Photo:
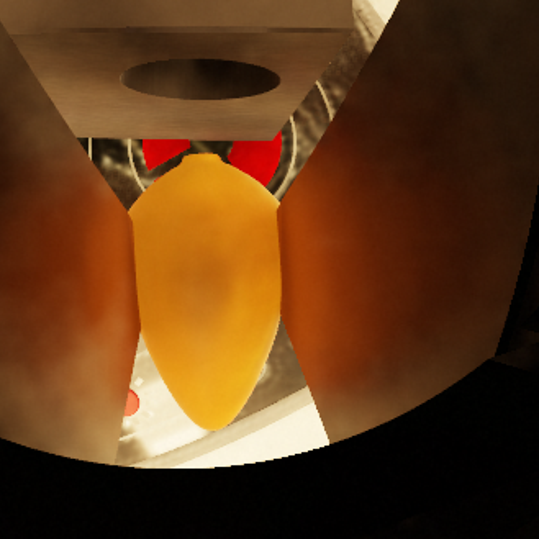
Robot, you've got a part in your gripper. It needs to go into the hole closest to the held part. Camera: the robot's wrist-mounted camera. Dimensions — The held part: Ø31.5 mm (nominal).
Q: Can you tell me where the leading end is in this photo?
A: [200, 154]

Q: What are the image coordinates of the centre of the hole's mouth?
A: [200, 82]

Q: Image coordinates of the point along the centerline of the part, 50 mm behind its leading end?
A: [214, 398]

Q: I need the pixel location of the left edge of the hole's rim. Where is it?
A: [120, 81]

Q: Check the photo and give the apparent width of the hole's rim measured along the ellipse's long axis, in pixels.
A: 161 px

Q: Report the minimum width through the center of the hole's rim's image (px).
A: 41 px

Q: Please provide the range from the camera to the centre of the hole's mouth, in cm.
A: 10.2 cm

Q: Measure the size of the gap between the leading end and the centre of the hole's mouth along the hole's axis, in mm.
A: 14.2 mm

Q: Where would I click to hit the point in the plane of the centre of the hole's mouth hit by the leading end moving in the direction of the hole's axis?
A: [201, 84]

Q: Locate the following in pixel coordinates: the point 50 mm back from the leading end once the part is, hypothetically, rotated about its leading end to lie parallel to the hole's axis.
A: [190, 398]

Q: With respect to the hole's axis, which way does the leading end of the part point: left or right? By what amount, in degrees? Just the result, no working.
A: Left, 5°

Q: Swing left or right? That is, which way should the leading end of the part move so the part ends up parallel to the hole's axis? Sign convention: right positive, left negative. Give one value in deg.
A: 5

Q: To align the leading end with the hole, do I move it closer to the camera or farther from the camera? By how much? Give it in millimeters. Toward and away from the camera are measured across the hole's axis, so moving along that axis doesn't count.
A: Closer, 1.8 mm
